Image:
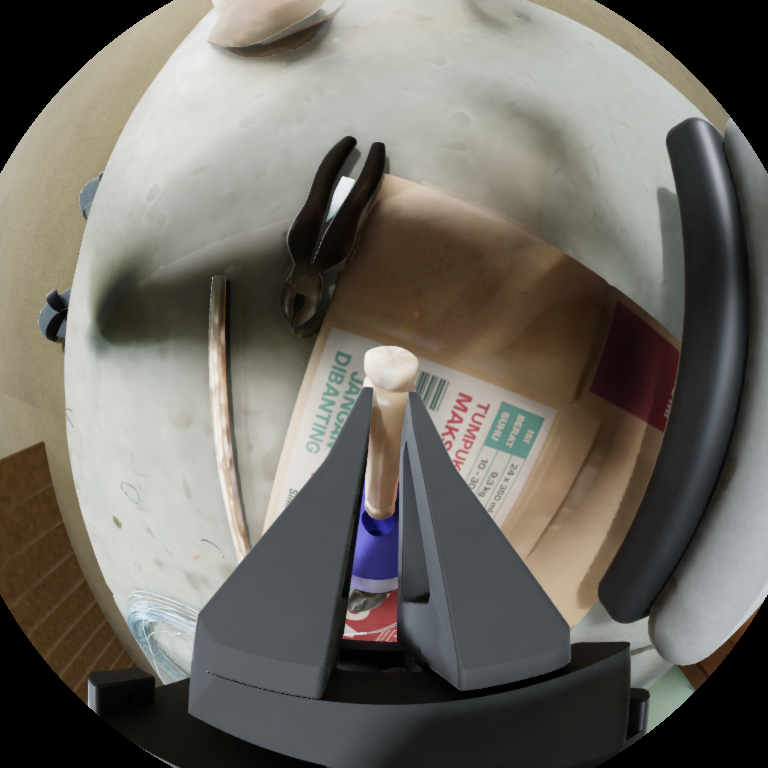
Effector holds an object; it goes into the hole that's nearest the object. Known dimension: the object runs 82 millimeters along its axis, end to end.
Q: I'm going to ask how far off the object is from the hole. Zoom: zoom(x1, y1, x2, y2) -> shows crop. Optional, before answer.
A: zoom(290, 400, 450, 560)
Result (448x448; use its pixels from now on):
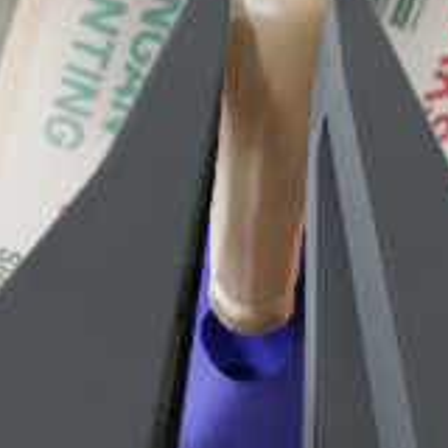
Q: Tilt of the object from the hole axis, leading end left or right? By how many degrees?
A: Left, 1 degree
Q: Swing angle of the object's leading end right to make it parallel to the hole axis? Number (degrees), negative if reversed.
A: 1
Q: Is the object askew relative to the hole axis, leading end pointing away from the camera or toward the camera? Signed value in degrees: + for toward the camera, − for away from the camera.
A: 9
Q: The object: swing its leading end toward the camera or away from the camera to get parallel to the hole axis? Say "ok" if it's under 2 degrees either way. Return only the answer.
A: Away
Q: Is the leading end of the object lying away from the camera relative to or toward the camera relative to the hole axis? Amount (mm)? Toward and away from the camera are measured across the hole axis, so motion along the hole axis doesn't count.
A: Away, 5 mm
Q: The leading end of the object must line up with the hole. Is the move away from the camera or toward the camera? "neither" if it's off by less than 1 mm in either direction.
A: Toward
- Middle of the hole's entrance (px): (246, 337)
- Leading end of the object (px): (250, 300)
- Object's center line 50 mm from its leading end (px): (267, 95)
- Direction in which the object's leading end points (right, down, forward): [-0.05, 0.82, 0.57]
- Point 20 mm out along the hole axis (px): (248, 293)
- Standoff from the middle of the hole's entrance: 5 mm
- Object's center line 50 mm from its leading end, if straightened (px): (260, 143)
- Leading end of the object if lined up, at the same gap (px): (246, 327)
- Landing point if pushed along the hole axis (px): (250, 311)
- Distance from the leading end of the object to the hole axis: 5 mm
